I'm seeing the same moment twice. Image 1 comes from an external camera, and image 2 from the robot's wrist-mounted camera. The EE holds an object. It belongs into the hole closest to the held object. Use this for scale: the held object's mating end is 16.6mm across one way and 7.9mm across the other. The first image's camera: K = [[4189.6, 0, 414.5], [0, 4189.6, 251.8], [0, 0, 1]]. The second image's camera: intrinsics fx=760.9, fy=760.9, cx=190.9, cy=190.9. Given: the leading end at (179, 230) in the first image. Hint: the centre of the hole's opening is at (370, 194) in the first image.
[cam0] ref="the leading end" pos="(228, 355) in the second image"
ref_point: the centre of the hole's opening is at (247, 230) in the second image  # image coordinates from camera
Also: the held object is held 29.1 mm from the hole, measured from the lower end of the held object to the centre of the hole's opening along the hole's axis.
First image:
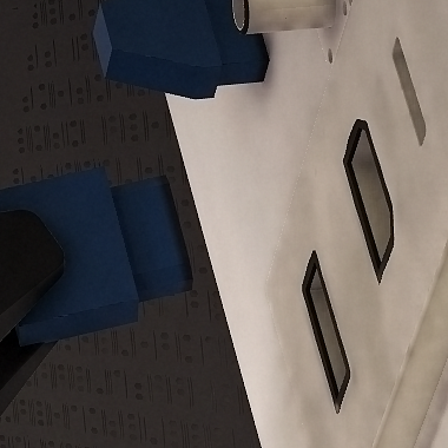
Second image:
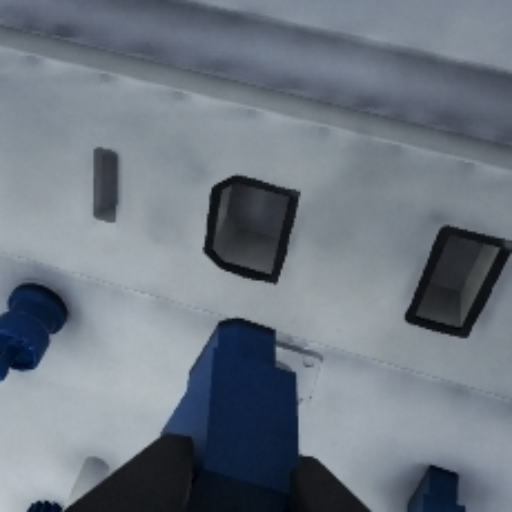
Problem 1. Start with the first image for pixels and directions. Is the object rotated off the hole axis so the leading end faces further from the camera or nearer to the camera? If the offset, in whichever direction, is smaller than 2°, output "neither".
Nearer

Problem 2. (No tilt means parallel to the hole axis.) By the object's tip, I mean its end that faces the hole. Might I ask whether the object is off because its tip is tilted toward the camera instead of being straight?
Yes

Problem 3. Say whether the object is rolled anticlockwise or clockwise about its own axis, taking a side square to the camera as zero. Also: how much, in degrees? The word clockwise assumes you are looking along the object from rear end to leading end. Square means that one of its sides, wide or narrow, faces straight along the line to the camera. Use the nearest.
Anticlockwise, 16.9°
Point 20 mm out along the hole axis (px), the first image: (241, 206)

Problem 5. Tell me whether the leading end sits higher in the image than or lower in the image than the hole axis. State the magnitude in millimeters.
Lower, 2.5 mm

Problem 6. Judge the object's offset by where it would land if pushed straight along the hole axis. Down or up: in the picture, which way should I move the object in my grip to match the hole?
up

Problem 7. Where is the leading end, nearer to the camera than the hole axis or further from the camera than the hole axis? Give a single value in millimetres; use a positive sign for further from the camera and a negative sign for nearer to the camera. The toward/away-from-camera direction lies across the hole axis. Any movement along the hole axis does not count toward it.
2.8
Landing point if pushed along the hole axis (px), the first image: (366, 211)

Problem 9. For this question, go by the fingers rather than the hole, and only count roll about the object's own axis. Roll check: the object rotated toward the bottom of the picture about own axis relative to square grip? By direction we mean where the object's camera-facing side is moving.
Yes

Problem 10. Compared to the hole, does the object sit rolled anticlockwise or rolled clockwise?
Clockwise
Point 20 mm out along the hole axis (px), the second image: (219, 308)
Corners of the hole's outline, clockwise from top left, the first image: (361, 117), (394, 225), (378, 270), (346, 163)
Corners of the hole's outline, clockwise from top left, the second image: (222, 178), (289, 196), (270, 277), (209, 260)
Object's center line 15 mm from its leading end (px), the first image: (80, 253)

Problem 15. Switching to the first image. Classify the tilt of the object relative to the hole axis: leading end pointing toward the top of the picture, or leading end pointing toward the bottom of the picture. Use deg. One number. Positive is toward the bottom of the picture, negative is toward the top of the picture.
-7.4

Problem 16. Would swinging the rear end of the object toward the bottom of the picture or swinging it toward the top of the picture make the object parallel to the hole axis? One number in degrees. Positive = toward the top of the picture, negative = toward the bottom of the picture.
7.4
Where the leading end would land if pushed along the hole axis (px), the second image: (268, 233)
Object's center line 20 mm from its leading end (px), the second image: (221, 476)
